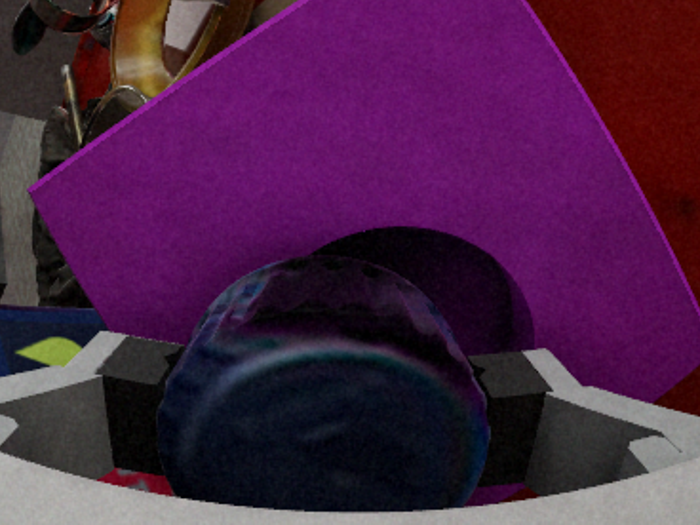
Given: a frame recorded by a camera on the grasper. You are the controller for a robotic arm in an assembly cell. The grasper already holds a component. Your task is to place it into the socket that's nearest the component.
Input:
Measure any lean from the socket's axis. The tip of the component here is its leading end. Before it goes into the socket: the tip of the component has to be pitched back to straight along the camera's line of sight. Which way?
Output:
Toward the lens
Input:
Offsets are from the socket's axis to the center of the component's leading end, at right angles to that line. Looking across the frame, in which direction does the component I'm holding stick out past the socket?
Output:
To the left.
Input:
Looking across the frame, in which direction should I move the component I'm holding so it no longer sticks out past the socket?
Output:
To the right.
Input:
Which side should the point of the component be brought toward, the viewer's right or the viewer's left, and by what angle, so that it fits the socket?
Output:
The viewer's right, 4.7°
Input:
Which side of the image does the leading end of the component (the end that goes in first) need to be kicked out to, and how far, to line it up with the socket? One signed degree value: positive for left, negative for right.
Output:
-4.7°
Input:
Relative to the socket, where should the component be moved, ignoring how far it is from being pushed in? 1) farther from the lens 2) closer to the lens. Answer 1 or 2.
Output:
2
